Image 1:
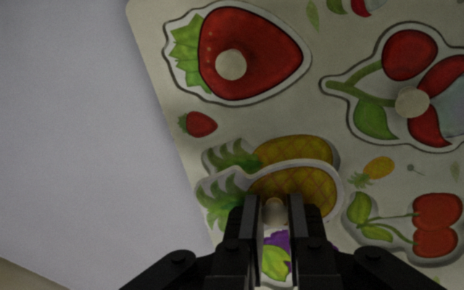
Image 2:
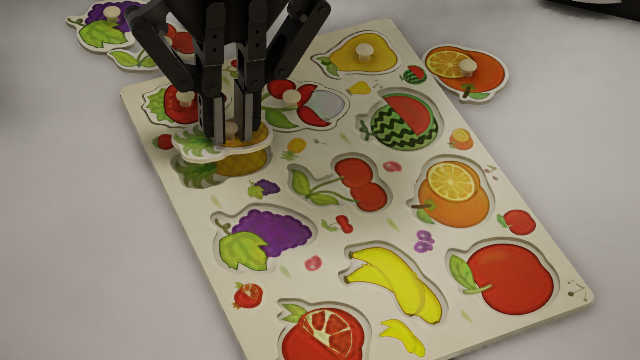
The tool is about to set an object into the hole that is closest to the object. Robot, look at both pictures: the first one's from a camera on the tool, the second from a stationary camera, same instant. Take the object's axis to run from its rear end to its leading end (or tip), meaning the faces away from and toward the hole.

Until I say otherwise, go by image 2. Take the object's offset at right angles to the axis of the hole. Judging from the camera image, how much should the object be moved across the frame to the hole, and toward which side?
0.8 mm toward the left

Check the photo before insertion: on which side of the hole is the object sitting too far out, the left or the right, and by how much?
The right, 0.8 mm

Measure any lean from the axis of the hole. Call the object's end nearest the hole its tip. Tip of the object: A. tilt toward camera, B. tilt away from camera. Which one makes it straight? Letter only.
B

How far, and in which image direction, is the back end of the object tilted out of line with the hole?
3° to the right

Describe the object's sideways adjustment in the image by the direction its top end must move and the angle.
Left, 3°

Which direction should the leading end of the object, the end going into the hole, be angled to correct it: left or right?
right
